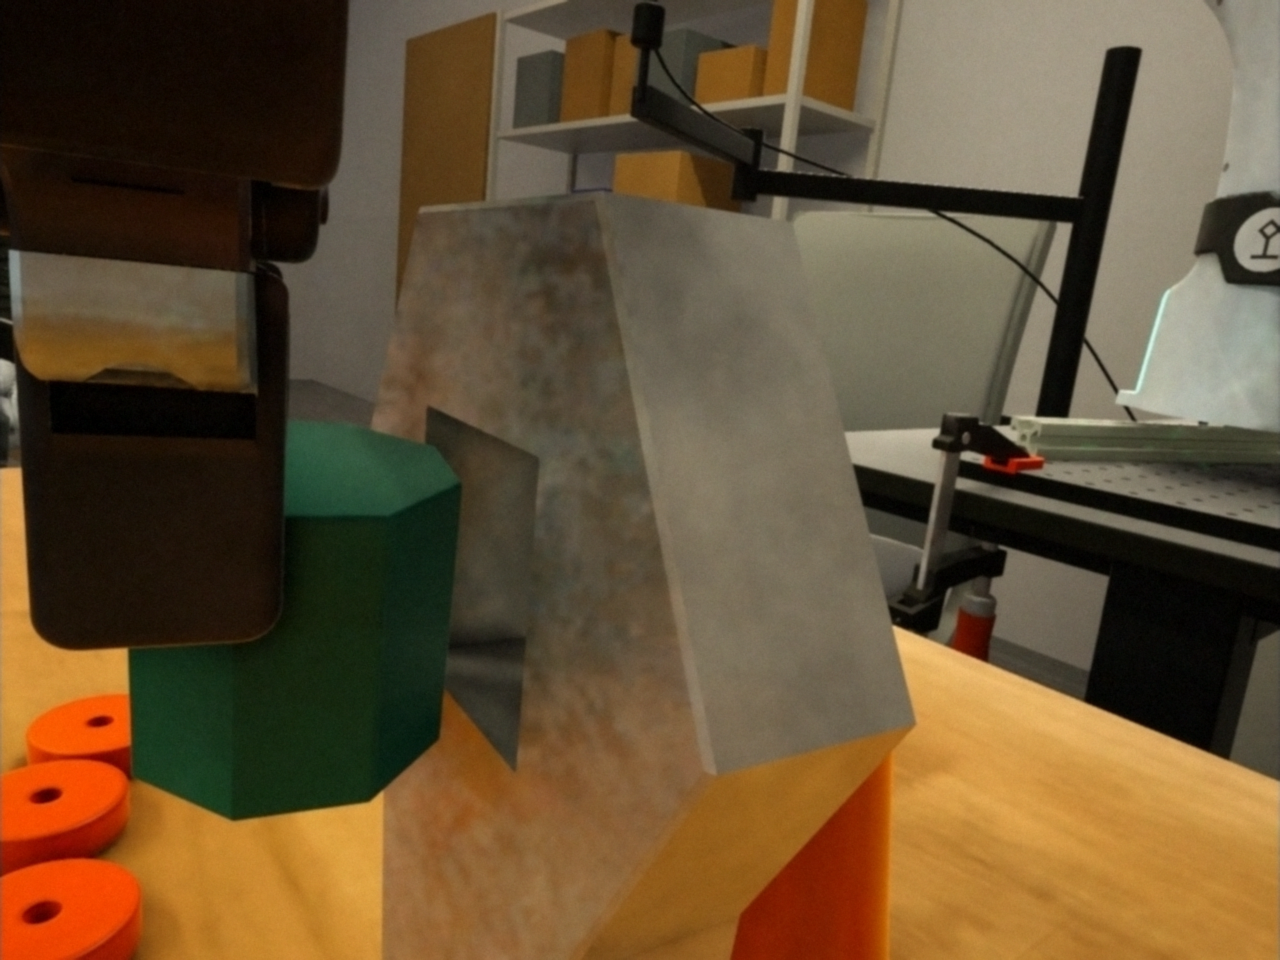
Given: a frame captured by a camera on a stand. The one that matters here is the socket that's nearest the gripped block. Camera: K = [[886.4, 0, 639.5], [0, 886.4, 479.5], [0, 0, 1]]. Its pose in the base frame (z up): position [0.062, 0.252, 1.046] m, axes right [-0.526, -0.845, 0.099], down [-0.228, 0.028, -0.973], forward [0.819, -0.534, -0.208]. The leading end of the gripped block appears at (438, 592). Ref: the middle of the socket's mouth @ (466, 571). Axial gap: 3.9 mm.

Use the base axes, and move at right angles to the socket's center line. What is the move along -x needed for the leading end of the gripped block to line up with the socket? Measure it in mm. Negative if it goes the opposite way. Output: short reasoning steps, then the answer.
Move down in the image ≈ -2.6 mm, along [-0.35, 0.00, -0.94]
Move farther from the camera ≈ -1.2 mm, along [0.94, 0.00, -0.35]
x: -2.6 × -0.35 + -1.2 × 0.94 = -0.2 mm
=> 0.2
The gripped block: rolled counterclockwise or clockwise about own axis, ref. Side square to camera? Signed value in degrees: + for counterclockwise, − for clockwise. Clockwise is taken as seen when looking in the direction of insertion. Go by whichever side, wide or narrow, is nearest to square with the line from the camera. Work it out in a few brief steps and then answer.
Across its leading end, its midline runs from (428, 710) to (449, 463)
Square to the camera, that would run from (442, 732) to (434, 457)
So it's rolled about 27° clockwise
=> -27
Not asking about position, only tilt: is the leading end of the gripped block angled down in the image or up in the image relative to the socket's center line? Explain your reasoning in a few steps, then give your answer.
Leading end at (438, 592)
20 mm back along its center line: (285, 601)
If it were straight, that would be at (287, 607)
The difference has a component of 6.8 px up in the image
At about 7.79 px/mm, that's 6.8 / 7.79 = 0.9 mm
Its tail end leans asin(0.9 / 20) = 3° that way, so its leading end points down in the image
=> down
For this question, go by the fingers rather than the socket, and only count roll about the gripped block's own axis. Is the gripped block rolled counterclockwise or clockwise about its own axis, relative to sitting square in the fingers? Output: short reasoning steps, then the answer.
Across its leading end, its midline runs from (428, 710) to (449, 463)
Square in the fingers, that would run from (431, 717) to (446, 459)
So it's rolled about 6° clockwise
=> clockwise
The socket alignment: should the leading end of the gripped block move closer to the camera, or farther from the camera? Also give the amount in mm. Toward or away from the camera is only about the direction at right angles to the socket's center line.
1.2 mm closer
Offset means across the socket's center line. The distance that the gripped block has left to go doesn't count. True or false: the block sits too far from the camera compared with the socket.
True
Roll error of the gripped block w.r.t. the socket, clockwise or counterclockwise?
clockwise
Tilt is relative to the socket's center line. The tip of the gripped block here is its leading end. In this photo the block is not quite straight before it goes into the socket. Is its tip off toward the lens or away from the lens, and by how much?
Toward the lens, 6°
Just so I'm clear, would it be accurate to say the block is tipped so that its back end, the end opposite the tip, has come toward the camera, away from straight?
No
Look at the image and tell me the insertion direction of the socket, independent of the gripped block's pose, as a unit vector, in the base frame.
[0.00, -1.00, 0.00]
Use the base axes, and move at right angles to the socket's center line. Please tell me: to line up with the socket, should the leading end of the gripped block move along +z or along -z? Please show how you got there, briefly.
Move down in the image ≈ -2.6 mm, along [-0.35, 0.00, -0.94]
Move farther from the camera ≈ -1.2 mm, along [0.94, 0.00, -0.35]
z: -2.6 × -0.94 + -1.2 × -0.35 = 2.9 mm
=> +z
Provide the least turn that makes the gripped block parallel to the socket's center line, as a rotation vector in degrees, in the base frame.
[0, 0, 7]
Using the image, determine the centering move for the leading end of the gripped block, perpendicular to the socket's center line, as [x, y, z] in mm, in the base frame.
[-0.2, 0.0, 2.9]
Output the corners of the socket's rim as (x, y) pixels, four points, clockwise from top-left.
(426, 404), (539, 457), (515, 774), (414, 652)
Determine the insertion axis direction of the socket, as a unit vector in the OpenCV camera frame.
[0.84, -0.03, 0.53]
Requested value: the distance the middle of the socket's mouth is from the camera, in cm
12.9 cm
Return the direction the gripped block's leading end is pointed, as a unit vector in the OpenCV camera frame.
[0.90, 0.00, 0.44]
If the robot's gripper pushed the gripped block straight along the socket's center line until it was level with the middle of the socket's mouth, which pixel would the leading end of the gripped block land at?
(465, 590)
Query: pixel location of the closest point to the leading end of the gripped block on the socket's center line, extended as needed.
(440, 573)
